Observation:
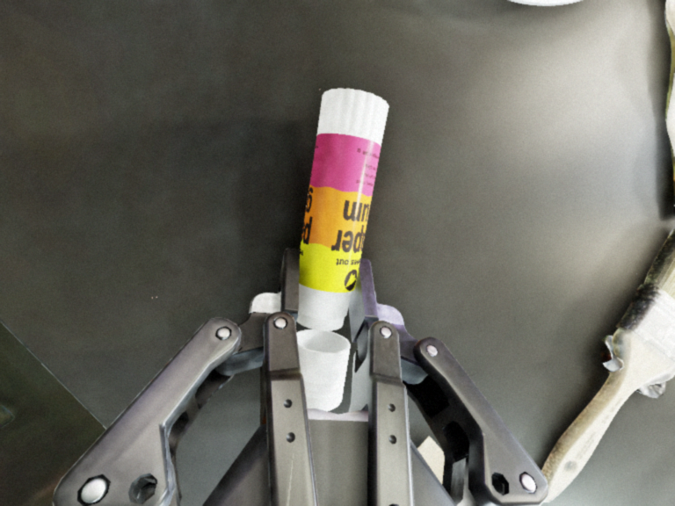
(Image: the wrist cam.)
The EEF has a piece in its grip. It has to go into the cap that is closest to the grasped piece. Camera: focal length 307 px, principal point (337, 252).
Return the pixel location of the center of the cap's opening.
(321, 340)
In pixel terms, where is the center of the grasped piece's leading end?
(319, 321)
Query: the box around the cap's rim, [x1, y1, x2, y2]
[294, 330, 348, 352]
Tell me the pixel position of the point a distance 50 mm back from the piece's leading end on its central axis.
(335, 224)
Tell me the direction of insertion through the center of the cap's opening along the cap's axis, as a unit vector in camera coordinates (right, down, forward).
[-0.14, 0.98, 0.10]
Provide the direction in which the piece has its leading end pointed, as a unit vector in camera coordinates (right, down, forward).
[-0.17, 0.97, 0.16]
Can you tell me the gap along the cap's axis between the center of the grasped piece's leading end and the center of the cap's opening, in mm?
9.9 mm
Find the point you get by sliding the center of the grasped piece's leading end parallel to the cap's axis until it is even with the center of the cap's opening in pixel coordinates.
(316, 339)
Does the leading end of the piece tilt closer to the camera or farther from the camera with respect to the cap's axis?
farther
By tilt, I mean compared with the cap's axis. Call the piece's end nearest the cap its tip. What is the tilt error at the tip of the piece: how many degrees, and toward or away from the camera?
3° away from the camera
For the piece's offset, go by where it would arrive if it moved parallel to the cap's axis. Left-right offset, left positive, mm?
2.5 mm
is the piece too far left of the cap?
yes
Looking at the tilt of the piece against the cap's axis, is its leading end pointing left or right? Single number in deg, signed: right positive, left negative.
-1
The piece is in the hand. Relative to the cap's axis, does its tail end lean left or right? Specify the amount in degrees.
right, 1°
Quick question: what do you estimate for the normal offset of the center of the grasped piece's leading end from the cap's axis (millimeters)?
2.5 mm
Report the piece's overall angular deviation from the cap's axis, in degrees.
4°
